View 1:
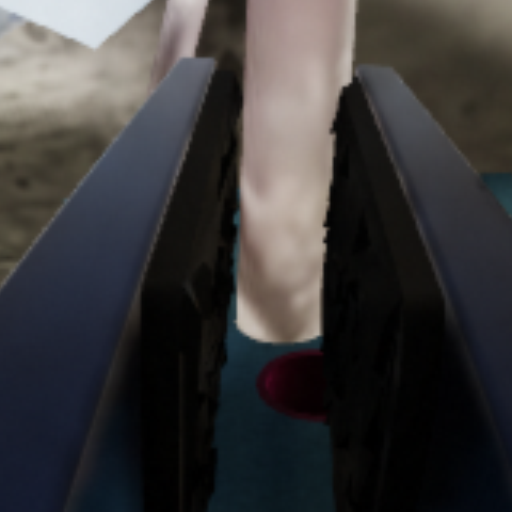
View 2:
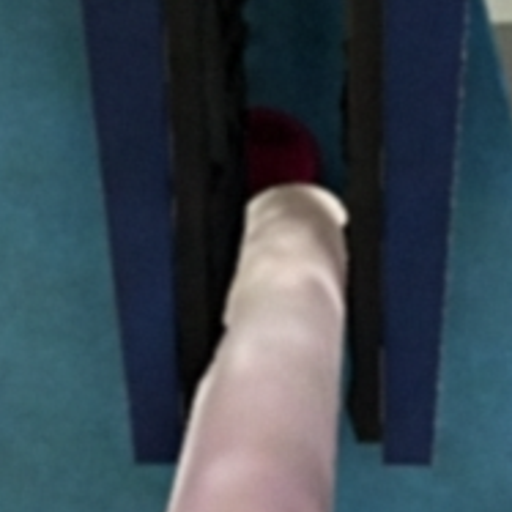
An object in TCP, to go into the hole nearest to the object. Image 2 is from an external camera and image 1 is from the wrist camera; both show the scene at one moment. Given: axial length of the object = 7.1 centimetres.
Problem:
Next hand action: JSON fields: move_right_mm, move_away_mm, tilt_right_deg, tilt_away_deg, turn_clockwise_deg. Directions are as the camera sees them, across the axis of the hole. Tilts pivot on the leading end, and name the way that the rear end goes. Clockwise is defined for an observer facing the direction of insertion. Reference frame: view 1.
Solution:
{"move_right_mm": 4.5, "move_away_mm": -3.3, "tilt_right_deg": 0, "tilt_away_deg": -1, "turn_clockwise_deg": 0}
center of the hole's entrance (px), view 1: [319, 384]
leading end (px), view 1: [283, 320]
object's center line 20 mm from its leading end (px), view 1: [294, 147]
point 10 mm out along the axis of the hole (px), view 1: [327, 307]
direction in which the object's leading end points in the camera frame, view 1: [-0.03, 0.92, 0.39]
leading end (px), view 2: [292, 231]
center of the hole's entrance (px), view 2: [252, 170]
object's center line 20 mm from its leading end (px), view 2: [274, 349]
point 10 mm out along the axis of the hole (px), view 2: [240, 214]
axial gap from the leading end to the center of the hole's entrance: 5.8 mm
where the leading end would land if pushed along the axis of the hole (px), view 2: [297, 205]
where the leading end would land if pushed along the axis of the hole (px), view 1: [280, 363]

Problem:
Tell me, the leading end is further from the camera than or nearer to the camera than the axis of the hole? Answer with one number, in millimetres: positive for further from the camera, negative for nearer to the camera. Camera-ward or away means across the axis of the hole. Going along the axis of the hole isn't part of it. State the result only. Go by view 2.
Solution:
+2.6

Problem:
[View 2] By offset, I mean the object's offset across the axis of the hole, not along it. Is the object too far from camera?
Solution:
Yes
